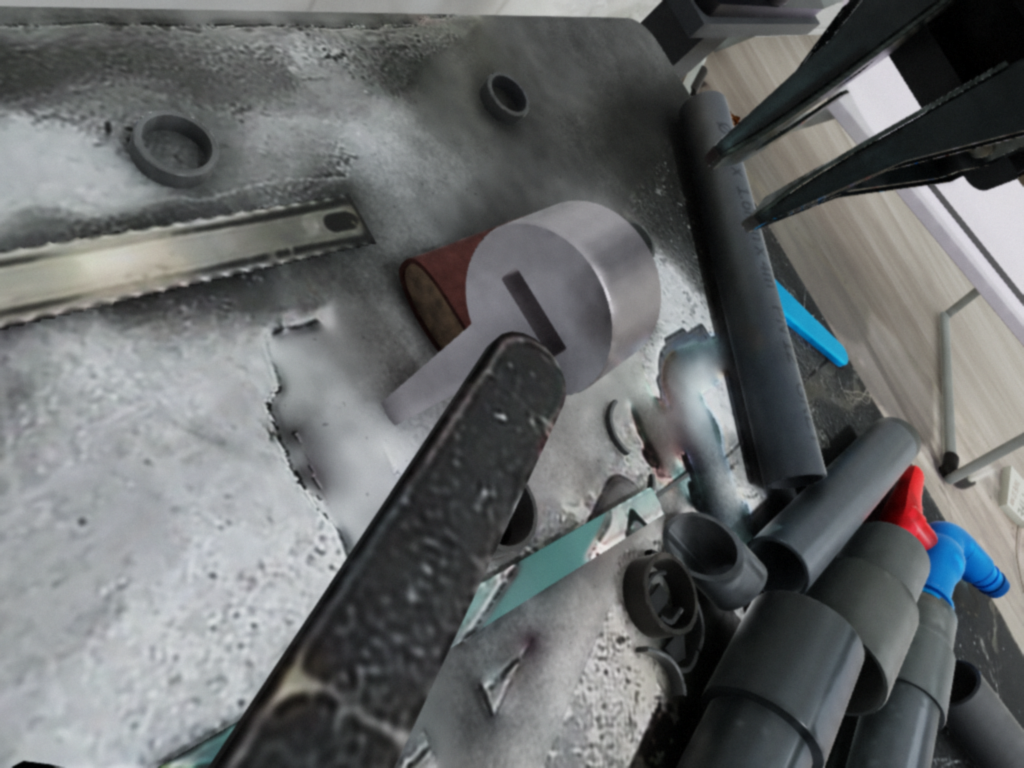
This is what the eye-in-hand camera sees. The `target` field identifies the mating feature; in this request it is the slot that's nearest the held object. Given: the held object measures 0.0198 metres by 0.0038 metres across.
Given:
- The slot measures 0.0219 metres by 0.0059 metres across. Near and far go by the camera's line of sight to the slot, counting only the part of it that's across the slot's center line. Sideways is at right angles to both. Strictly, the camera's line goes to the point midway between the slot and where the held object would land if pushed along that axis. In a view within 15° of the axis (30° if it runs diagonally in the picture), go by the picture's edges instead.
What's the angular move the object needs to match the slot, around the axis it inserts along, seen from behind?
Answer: 3 degrees clockwise

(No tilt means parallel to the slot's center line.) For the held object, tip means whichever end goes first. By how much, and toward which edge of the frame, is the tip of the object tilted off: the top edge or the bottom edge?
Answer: 18° toward the top edge

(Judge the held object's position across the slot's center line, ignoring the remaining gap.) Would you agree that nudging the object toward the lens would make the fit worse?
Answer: Yes

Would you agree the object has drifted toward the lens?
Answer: Yes

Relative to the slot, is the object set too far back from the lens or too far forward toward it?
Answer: Too far forward toward the lens, 3.6 mm.

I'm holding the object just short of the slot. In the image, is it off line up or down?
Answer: down

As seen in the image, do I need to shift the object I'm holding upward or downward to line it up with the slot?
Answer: upward

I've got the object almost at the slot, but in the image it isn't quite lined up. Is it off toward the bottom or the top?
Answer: bottom

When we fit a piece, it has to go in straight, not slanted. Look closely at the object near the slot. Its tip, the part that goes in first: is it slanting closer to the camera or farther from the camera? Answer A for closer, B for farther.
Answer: B

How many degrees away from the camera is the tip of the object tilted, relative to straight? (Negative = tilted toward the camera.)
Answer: 8°

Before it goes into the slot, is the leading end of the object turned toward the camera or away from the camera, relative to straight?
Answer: away
